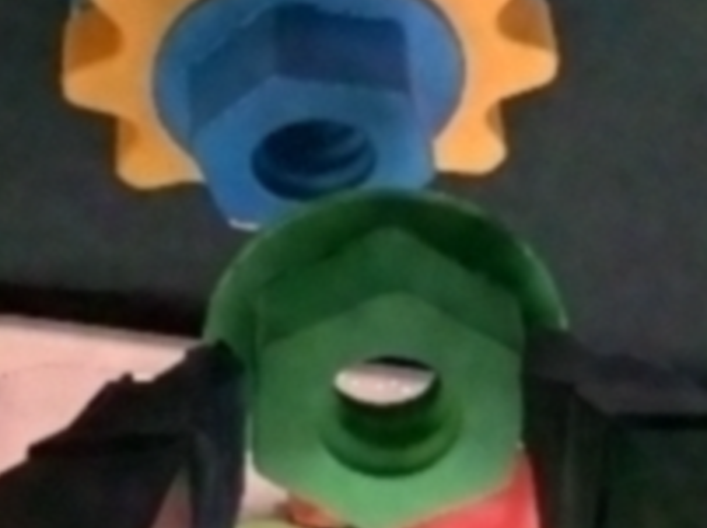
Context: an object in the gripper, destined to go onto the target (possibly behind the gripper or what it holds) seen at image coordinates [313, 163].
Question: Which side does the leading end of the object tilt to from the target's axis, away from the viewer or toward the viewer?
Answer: Away

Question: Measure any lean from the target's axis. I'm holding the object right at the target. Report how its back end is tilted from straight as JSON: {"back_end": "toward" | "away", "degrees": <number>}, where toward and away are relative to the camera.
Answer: {"back_end": "toward", "degrees": 23}
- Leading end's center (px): [383, 344]
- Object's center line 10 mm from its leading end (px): [387, 403]
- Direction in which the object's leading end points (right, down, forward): [0.03, -0.49, 0.87]
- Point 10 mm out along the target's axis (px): [318, 237]

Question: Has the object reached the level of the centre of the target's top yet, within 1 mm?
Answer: No
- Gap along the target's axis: 23.9 mm
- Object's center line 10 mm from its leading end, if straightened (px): [391, 434]
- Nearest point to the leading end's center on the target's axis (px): [325, 350]
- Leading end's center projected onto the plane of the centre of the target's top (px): [367, 156]
